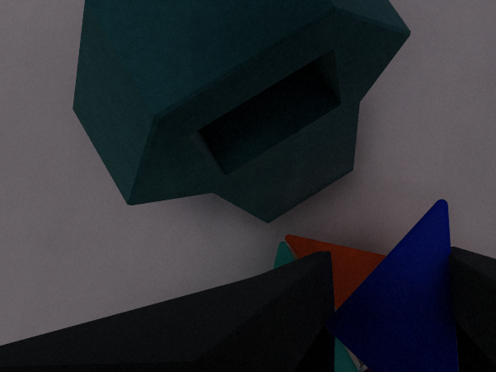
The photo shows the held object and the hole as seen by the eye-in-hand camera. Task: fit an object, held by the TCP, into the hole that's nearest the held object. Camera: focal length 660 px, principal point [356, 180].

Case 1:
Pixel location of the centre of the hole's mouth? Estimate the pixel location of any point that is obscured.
[274, 118]
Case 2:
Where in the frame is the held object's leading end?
[383, 268]
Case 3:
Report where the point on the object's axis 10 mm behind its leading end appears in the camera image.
[425, 307]
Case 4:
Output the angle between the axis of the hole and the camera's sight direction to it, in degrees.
71
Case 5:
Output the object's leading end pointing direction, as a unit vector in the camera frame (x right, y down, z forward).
[-0.73, -0.66, 0.19]
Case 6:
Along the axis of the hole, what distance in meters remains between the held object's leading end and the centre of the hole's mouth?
0.0350 m
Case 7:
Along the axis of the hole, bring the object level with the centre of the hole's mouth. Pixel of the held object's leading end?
[281, 109]
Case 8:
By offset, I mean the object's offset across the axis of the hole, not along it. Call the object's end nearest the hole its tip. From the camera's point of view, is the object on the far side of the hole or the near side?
The near side
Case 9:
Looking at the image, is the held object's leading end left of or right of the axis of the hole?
right
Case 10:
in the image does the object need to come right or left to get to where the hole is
left
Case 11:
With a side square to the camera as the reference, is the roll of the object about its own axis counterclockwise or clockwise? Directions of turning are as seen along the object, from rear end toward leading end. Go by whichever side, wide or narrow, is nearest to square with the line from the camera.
clockwise
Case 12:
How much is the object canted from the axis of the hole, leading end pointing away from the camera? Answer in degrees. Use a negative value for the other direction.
1
